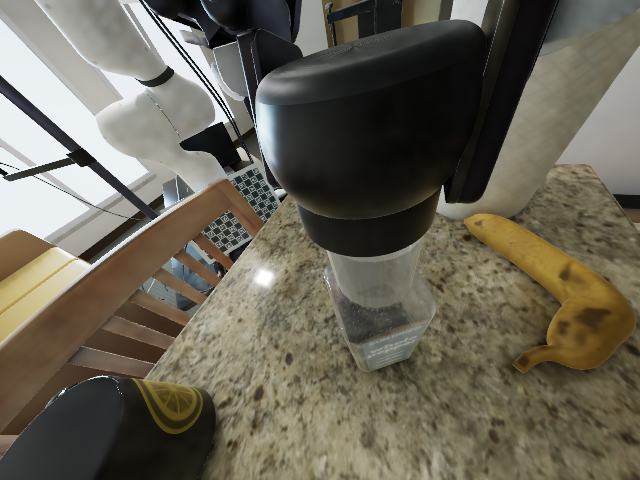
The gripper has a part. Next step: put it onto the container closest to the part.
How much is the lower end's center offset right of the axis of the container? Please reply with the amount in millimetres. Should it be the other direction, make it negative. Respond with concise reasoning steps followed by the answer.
Lower end at [363, 206], container at [369, 220]
Gap along the axis ≈ 9.1 mm
Pushed straight on, it lands at [364, 223]
Its miss has a component of 5.3 px left
Scale that way ≈ 2.49 px/mm
Offset = 5.3 / 2.49 = 2.1 mm
Answer: -2.1
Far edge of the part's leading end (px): [361, 172]
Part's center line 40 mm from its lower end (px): [355, 67]
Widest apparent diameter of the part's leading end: 133 px
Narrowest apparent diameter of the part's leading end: 85 px
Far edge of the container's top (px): [367, 190]
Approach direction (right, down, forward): [0.23, 0.65, 0.73]
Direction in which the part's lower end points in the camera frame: [0.21, 0.65, 0.73]
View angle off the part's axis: 50 degrees
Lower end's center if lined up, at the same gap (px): [368, 202]
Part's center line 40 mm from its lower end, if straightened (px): [352, 68]
